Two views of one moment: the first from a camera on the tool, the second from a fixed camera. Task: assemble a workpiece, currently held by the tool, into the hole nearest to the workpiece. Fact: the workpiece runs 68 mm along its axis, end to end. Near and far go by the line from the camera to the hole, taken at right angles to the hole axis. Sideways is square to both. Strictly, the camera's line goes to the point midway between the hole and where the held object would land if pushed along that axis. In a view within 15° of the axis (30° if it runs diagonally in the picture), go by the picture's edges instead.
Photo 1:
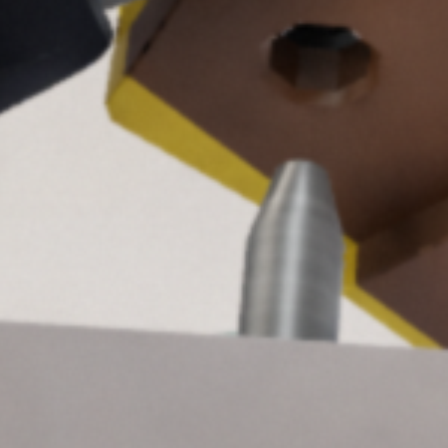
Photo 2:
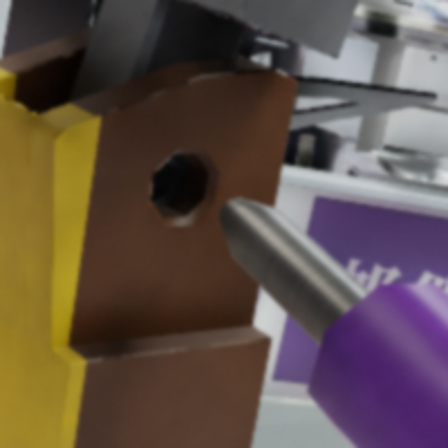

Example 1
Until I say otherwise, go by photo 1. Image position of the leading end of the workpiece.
[301, 169]
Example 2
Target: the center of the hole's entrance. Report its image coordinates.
[318, 64]
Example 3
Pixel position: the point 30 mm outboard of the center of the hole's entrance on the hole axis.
[295, 402]
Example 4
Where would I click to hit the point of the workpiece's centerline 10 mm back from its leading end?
[291, 296]
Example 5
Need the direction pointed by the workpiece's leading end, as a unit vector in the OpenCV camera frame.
[0.05, -0.83, 0.55]
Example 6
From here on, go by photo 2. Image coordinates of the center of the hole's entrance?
[183, 187]
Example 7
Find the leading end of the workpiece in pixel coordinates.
[233, 212]
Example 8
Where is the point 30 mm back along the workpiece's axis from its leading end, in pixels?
[383, 355]
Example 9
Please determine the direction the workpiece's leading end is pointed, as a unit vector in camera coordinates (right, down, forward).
[-0.55, -0.46, 0.70]
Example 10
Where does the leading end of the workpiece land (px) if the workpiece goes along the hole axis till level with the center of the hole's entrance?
[180, 184]
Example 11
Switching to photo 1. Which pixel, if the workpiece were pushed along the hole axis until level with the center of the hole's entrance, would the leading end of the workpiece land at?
[309, 64]
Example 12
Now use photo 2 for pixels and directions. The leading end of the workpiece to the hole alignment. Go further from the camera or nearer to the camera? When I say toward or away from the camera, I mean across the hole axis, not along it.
Further
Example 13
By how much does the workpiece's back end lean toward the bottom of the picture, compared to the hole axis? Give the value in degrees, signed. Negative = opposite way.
10
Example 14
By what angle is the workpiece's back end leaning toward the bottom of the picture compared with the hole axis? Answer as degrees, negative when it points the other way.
10
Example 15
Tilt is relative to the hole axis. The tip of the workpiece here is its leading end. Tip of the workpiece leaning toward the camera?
No
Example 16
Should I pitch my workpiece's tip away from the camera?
No.
